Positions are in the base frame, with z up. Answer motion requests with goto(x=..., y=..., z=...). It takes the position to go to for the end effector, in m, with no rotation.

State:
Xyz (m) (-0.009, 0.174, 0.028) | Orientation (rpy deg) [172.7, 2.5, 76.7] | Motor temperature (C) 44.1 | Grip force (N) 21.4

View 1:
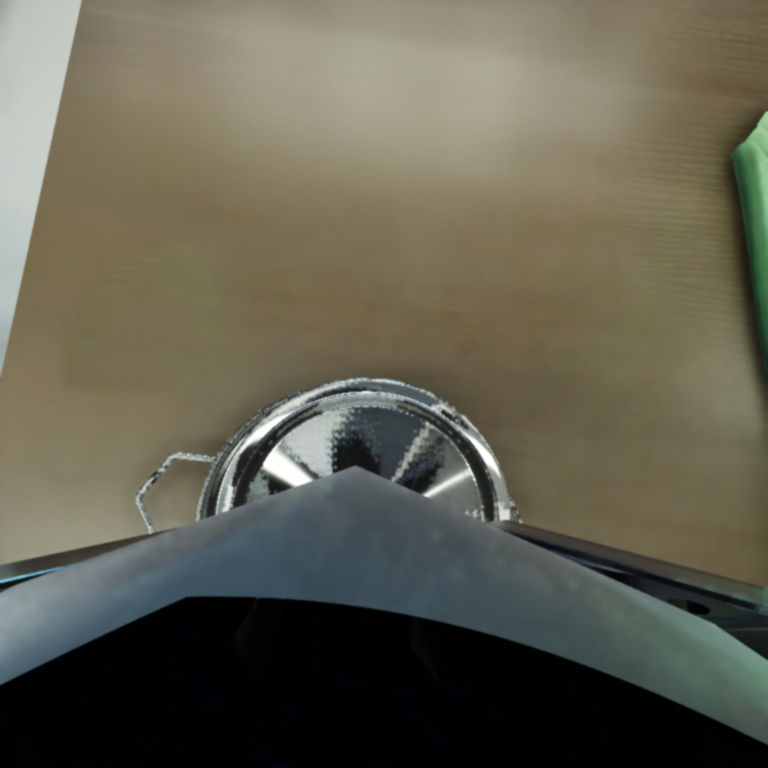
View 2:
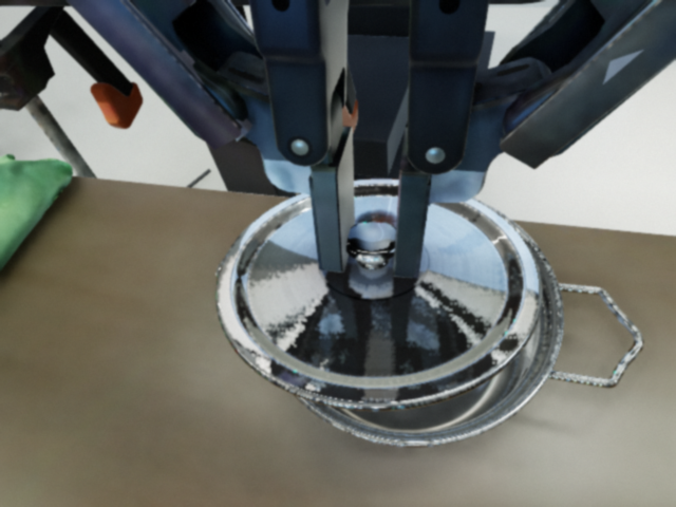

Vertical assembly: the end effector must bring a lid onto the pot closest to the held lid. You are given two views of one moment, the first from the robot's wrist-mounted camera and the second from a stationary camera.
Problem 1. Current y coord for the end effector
0.174 m

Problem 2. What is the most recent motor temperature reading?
44.1 C

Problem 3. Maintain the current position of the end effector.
goto(x=-0.009, y=0.174, z=0.028)
